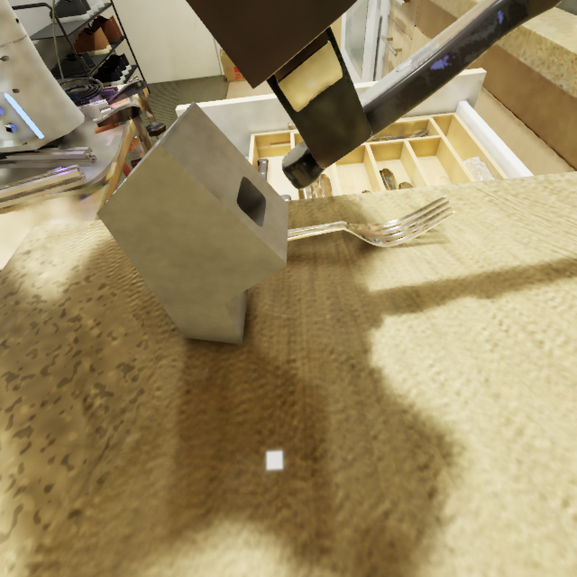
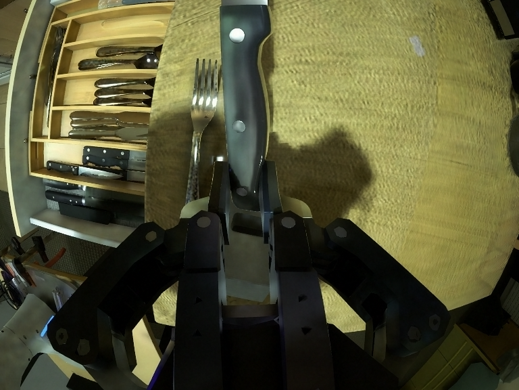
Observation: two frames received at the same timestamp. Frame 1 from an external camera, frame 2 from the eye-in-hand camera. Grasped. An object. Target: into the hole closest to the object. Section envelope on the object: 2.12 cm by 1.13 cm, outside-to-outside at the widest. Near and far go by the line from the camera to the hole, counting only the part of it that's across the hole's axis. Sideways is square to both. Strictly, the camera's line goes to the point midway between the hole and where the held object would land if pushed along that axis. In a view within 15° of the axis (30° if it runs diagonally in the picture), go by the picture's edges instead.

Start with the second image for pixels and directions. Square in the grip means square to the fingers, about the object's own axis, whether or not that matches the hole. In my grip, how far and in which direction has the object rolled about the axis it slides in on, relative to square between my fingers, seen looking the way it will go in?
14° clockwise

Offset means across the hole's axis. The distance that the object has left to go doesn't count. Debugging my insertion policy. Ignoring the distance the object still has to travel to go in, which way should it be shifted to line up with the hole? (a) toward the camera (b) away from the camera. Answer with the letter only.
a

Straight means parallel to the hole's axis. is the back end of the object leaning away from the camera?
yes

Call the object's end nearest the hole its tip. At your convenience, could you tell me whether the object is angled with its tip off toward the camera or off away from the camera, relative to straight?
Toward

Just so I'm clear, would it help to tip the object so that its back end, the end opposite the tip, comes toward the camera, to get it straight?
Yes

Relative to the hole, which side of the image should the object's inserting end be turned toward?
Left

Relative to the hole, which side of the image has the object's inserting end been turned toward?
Right

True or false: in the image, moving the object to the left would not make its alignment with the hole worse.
False
